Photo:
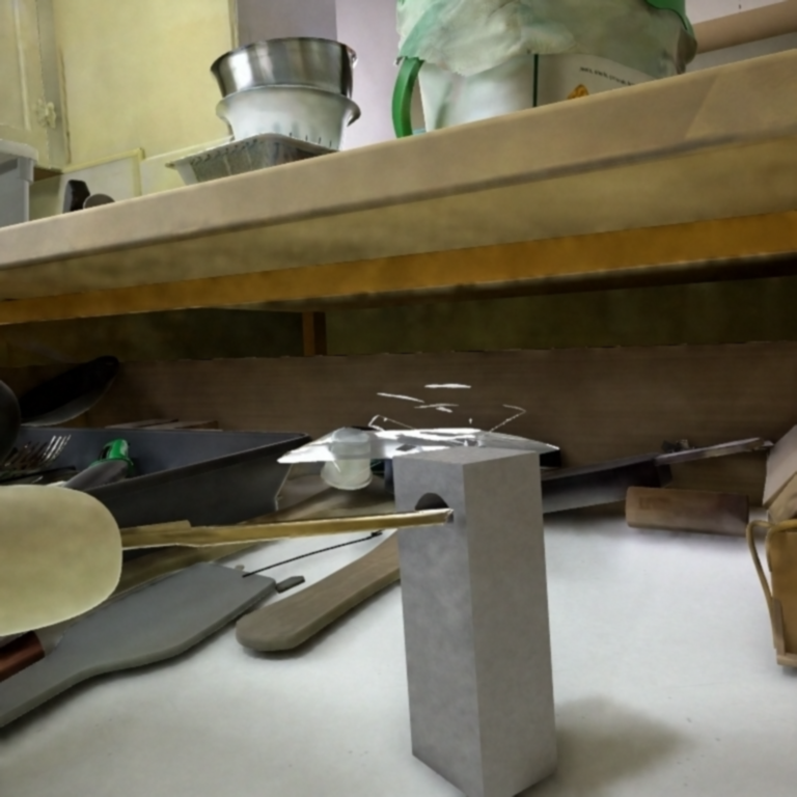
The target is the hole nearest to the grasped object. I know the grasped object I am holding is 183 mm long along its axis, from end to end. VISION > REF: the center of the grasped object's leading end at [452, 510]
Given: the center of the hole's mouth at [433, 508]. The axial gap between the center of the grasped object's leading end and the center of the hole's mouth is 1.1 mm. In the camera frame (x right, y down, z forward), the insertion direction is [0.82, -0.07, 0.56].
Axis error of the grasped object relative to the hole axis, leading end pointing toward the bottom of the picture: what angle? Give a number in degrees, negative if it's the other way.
3
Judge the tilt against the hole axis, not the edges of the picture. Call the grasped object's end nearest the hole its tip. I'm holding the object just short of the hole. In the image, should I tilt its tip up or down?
Up
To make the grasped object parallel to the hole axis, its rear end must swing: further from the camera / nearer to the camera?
further
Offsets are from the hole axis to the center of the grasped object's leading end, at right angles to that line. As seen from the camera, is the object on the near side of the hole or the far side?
near
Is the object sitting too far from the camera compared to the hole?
No
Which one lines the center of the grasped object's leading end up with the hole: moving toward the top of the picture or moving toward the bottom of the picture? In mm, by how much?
up, 1.2 mm
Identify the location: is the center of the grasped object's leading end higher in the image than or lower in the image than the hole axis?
lower
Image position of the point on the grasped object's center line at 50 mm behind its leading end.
[233, 541]
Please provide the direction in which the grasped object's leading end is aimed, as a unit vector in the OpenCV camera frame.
[0.79, 0.00, 0.62]
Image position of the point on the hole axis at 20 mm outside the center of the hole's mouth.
[357, 524]
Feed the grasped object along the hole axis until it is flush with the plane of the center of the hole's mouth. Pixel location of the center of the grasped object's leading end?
[456, 509]
